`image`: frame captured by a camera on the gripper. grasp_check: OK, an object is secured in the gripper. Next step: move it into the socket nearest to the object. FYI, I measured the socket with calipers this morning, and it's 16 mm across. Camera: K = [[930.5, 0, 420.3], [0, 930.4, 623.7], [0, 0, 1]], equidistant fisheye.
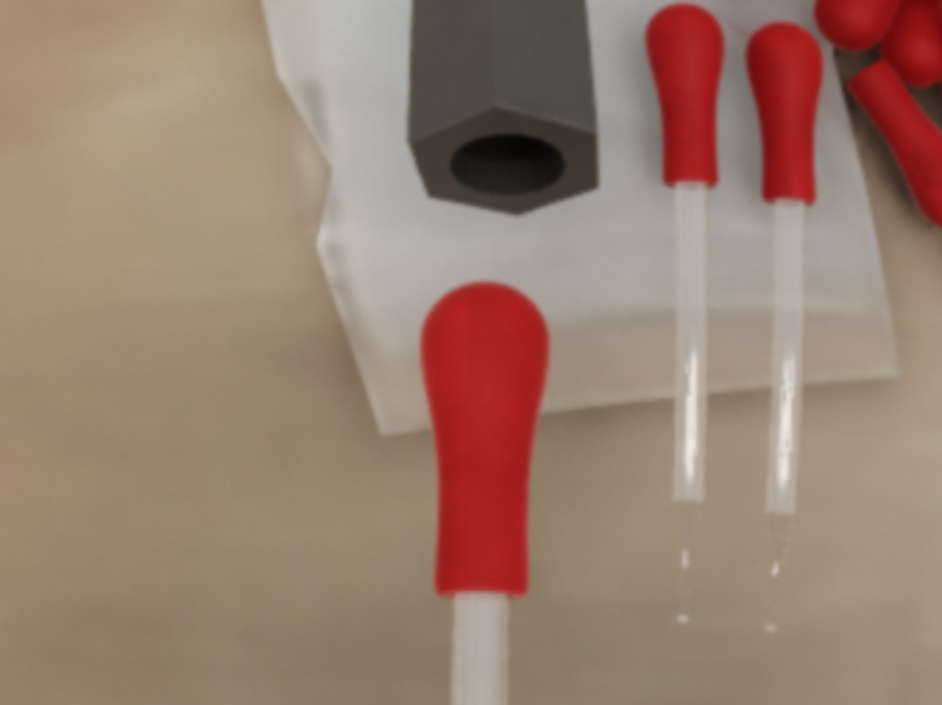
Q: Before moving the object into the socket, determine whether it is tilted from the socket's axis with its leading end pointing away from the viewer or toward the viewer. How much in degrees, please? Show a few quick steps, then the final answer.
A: Leading end at (485, 287)
30 mm back along its center line: (482, 529)
If it were straight, that would be at (485, 529)
The difference has a component of 0.2 px toward the viewer
At about 1.69 px/mm, that's 0.2 / 1.69 = 0.1 mm
Its rear end leans asin(0.1 / 30) = 0° that way
Final answer: 0°
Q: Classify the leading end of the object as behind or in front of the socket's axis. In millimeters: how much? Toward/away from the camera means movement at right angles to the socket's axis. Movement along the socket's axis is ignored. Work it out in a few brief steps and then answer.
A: Leading end at (485, 287), socket at (507, 166)
Gap along the axis ≈ 24.1 mm
Pushed straight in, it lands at (483, 127)
Its miss has a component of 38.4 px toward the viewer
Scale that way ≈ 4.03 px/mm
Offset = 38.4 / 4.03 = 9.5 mm
Final answer: In front, 9.5 mm
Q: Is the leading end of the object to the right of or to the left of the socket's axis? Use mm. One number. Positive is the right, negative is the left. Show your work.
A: Leading end at (485, 287), socket at (507, 166)
Gap along the axis ≈ 24.1 mm
Pushed straight in, it lands at (483, 127)
Its miss has a component of 22.8 px to the left
Scale that way ≈ 7.43 px/mm
Offset = 22.8 / 7.43 = 3.1 mm
Final answer: -3.1
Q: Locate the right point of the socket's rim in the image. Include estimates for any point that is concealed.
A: (565, 166)
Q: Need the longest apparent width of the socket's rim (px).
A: 116 px
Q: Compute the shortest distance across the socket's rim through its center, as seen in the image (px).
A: 61 px
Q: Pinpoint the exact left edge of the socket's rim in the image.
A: (449, 166)
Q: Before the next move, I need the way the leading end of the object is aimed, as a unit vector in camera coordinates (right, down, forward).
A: [0.03, -1.00, 0.09]
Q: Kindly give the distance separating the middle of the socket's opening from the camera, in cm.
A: 13.5 cm
